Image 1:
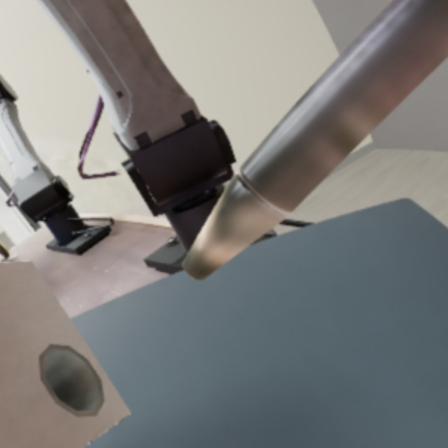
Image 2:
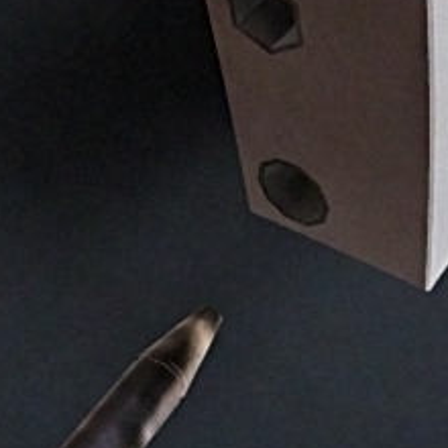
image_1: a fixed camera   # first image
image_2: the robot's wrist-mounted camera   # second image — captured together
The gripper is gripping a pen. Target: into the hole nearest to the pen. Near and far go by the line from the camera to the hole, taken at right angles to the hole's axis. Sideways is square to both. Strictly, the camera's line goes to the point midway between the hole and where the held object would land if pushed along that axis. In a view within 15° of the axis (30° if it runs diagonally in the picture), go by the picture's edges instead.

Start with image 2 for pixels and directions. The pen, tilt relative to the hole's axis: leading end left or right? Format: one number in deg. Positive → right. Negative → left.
-2
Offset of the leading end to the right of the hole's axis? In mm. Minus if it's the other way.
3.4
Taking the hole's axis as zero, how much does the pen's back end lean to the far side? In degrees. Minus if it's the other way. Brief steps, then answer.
If it were straight, the pen would be seen about 65° from end-on
It's seen about 50° from end-on
Its back end leans 65 - 50 = 15° to the near side, so its leading end points to the far side
So: -15
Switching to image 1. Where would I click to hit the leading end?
(191,272)
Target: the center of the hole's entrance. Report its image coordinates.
(73,379)
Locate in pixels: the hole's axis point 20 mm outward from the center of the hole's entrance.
(151,321)
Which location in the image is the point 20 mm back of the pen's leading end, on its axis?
(273,180)
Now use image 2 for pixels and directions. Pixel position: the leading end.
(212,313)
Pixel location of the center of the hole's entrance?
(292,193)
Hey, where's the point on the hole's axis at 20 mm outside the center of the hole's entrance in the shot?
(231,262)
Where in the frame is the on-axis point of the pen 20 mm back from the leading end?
(152,387)
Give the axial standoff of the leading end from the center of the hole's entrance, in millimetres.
30.0
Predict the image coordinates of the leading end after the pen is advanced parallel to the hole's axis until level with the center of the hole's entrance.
(306,205)
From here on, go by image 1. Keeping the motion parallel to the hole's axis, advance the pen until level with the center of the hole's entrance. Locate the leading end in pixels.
(70,364)
